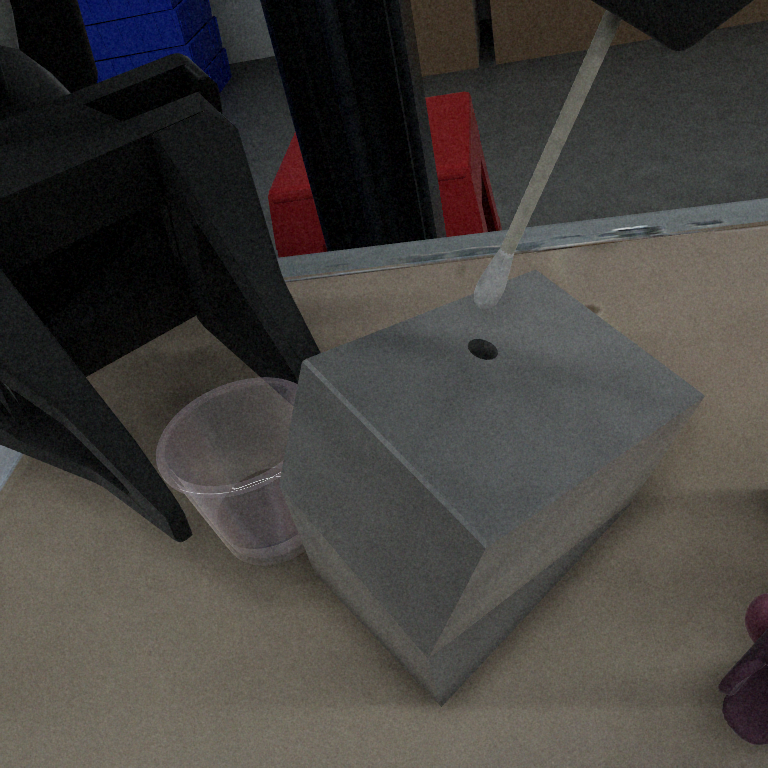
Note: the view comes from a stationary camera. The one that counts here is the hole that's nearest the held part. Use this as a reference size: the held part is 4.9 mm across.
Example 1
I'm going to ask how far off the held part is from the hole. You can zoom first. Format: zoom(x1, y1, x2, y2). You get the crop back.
zoom(320, 140, 570, 390)
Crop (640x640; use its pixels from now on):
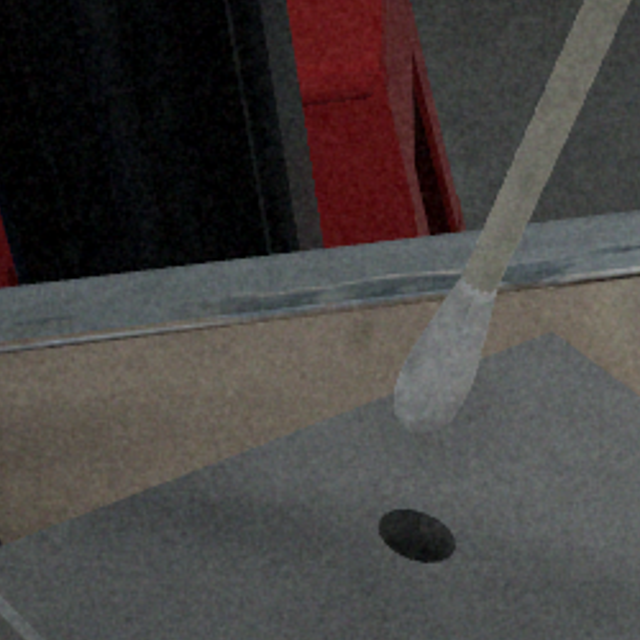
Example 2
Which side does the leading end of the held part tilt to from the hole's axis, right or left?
left
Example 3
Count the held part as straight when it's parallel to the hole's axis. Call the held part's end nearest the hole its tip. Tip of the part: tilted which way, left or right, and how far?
3° to the left
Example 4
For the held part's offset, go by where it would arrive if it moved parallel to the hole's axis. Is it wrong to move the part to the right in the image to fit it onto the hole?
No
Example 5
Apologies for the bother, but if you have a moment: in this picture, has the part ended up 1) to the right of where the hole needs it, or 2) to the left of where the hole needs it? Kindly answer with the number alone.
2
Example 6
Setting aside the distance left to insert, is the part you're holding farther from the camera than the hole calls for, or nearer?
Nearer
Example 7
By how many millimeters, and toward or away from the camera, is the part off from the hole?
4 mm toward the camera.
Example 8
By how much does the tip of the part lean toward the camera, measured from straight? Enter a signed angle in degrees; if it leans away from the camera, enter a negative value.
-5°
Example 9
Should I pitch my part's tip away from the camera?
No.
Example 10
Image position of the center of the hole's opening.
(416, 535)
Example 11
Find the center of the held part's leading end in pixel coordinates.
(412, 430)
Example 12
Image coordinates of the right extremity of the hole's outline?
(455, 550)
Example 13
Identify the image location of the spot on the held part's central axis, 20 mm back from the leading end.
(513, 207)
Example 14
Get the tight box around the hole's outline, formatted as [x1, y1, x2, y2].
[378, 508, 455, 562]
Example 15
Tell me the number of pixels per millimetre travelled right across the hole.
13.0
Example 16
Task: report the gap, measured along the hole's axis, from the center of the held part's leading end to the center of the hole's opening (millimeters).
12
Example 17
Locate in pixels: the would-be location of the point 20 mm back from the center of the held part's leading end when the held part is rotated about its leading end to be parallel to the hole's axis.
(503, 190)
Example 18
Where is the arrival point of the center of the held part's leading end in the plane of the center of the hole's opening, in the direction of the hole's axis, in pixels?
(367, 550)
